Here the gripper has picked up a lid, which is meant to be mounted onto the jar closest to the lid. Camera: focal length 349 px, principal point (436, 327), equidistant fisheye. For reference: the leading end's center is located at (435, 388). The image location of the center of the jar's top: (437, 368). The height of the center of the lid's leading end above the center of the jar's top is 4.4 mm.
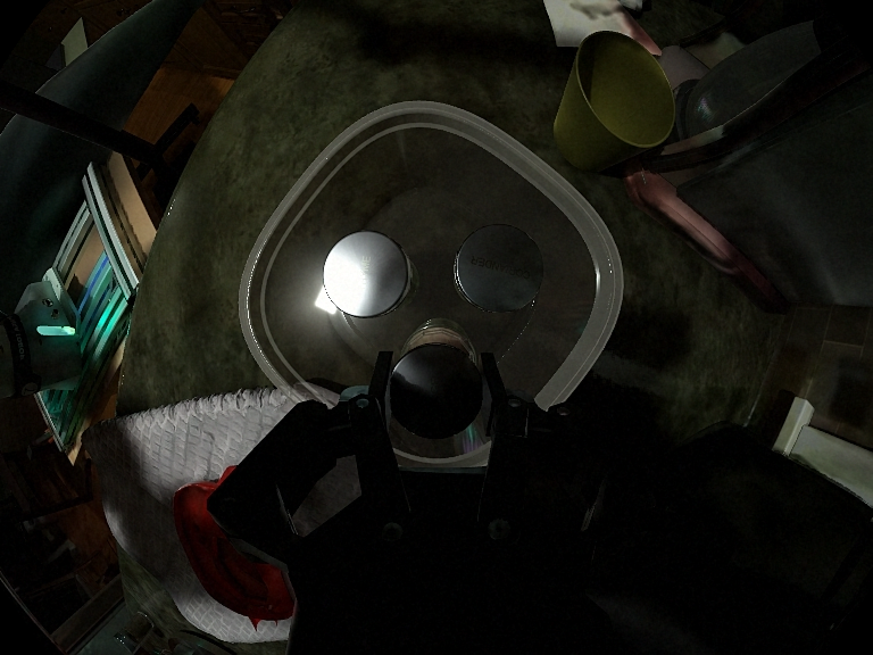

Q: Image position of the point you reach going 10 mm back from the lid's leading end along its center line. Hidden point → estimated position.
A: (435, 391)
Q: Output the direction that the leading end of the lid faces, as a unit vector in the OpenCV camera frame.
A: [0.01, 0.04, 1.00]
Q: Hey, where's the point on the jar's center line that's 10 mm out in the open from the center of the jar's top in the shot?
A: (437, 372)
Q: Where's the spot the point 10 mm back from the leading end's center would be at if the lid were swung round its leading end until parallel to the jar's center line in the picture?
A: (435, 394)
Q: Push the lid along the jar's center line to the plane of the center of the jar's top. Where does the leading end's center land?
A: (435, 386)
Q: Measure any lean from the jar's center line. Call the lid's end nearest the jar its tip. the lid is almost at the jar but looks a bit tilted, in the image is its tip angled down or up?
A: its tip is angled down.
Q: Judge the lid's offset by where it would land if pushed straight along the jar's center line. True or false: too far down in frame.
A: True
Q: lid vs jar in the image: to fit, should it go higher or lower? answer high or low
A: high
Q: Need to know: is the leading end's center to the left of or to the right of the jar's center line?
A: left
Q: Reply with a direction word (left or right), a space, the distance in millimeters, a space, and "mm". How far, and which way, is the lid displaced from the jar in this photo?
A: left 1 mm
